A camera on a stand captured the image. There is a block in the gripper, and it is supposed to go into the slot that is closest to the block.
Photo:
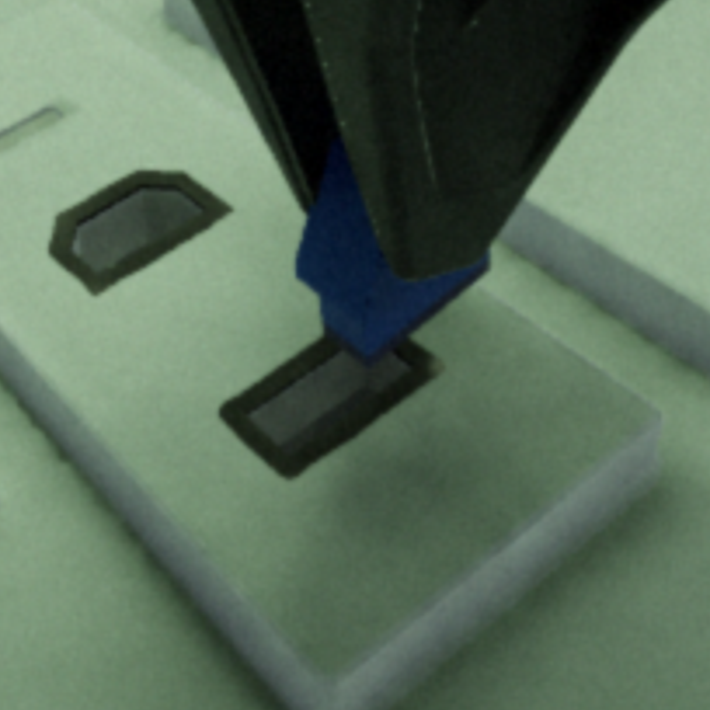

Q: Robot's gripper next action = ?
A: Swing the block's rear end 4 degrees right and 5 degrees farther from the camera, pivoting on its lower end. Shift the block 7.8 mm left and 3.0 mm closer to the camera. Then slide it straight in.
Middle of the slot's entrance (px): (329, 389)
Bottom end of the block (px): (406, 301)
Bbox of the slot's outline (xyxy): [243, 328, 415, 456]
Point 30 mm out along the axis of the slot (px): (331, 200)
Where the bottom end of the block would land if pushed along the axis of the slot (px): (401, 375)
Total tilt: 6 degrees
